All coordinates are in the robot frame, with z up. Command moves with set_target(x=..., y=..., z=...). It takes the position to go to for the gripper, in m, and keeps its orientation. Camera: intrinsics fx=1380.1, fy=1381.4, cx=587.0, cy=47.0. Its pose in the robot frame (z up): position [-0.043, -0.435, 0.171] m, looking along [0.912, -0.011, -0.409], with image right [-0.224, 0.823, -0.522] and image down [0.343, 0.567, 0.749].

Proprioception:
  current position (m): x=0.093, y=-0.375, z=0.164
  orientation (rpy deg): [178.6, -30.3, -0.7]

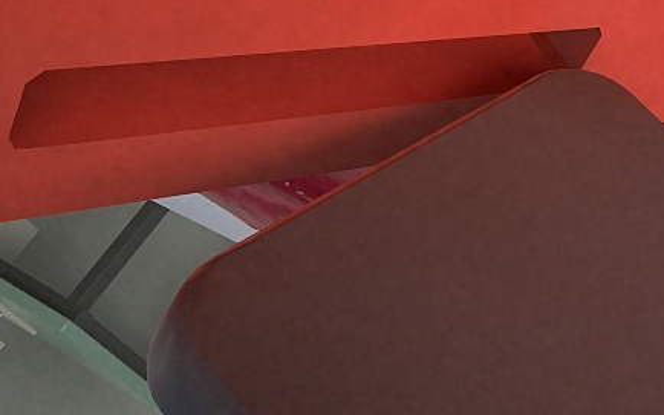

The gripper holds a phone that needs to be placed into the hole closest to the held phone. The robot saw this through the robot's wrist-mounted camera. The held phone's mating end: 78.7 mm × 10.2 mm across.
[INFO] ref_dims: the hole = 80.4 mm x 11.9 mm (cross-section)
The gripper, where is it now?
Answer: x=0.093, y=-0.375, z=0.164
